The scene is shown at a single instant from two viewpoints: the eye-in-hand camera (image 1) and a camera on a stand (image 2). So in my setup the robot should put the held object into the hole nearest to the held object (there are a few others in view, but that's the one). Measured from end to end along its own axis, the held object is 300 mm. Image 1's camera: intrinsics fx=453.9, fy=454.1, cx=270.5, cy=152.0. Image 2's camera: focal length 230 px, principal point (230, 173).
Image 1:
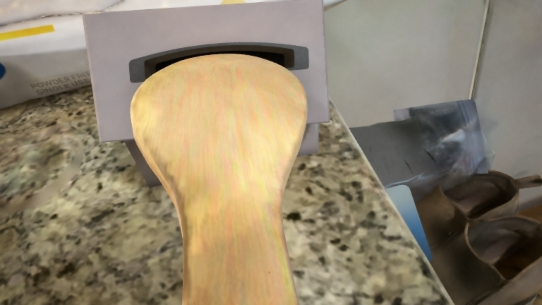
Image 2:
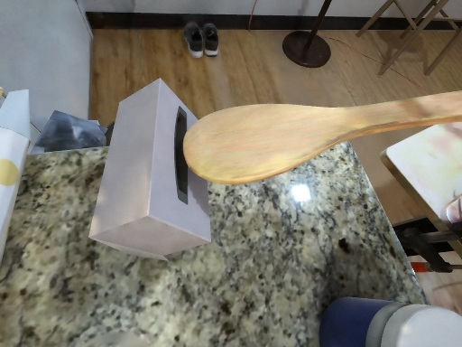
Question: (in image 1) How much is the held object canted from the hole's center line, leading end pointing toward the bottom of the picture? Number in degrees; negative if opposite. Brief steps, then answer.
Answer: Leading end at (215, 58)
50 mm back along its center line: (219, 111)
If it were straight, that would be at (212, 50)
The difference has a component of 60.9 px toward the bottom of the picture
At about 3.11 px/mm, that's 60.9 / 3.11 = 19.6 mm
Its rear end leans asin(19.6 / 50) = 23° that way, so its leading end points toward the top of the picture
Final answer: -23
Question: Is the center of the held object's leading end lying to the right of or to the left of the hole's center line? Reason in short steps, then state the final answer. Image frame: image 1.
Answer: Leading end at (215, 58), hole at (220, 59)
Gap along the axis ≈ 2.1 mm
Pushed straight in, it lands at (215, 59)
Its miss has a component of 4.5 px left
Scale that way ≈ 2.34 px/mm
Offset = 4.5 / 2.34 = 1.9 mm
Final answer: Left
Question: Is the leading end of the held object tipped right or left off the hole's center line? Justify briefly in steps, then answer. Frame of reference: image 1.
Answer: Leading end at (215, 58)
50 mm back along its center line: (219, 111)
If it were straight, that would be at (212, 50)
The difference has a component of 5.2 px right
At about 3.09 px/mm, that's 5.2 / 3.09 = 1.7 mm
Its rear end leans asin(1.7 / 50) = 2° that way, so its leading end points left
Final answer: Left
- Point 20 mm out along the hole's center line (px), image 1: (219, 56)
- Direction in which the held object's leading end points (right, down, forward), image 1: [-0.13, -0.52, 0.84]
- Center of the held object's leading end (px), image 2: (183, 148)
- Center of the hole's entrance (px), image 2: (180, 147)
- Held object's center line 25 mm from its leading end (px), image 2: (221, 143)
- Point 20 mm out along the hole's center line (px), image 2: (207, 135)
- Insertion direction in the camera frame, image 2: [-0.88, 0.34, 0.33]
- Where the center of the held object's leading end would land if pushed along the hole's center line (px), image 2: (180, 149)
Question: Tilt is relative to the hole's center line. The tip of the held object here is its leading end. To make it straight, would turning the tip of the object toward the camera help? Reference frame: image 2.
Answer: No
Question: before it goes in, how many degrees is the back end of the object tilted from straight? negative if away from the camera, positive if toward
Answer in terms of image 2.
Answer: -16°
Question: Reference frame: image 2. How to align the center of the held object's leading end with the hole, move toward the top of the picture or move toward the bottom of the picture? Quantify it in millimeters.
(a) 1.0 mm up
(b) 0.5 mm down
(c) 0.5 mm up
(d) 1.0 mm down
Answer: a
